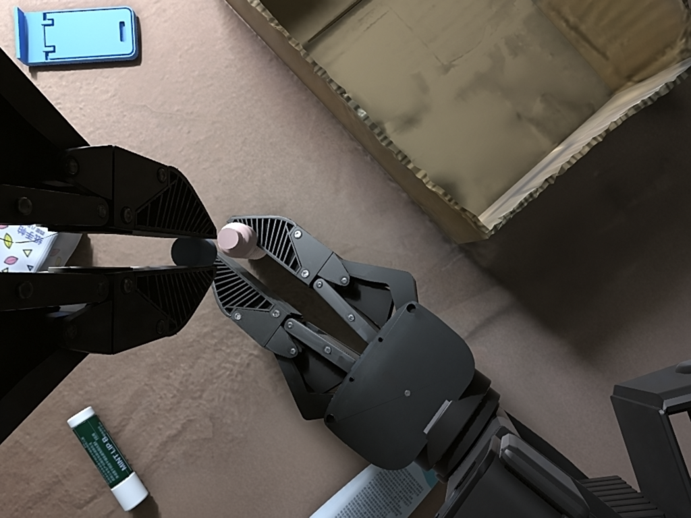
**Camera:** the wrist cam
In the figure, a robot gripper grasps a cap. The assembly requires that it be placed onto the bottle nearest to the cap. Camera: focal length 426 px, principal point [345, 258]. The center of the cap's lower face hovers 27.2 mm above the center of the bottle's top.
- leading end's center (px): [204, 252]
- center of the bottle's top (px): [227, 238]
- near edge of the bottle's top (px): [238, 239]
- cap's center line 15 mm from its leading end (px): [184, 252]
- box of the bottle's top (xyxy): [217, 227, 238, 248]
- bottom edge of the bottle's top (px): [226, 248]
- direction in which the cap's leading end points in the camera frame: [0.25, 0.01, 0.97]
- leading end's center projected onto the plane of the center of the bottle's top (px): [220, 254]
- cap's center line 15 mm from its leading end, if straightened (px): [192, 252]
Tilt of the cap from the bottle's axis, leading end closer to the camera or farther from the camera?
closer
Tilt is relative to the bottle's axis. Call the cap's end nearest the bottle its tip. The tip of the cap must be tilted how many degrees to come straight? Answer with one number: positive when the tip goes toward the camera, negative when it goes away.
-14.5°
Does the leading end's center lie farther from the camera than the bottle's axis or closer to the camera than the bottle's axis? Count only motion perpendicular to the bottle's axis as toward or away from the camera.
farther
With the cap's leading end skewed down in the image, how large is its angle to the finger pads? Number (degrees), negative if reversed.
0.6
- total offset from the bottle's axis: 9.4 mm
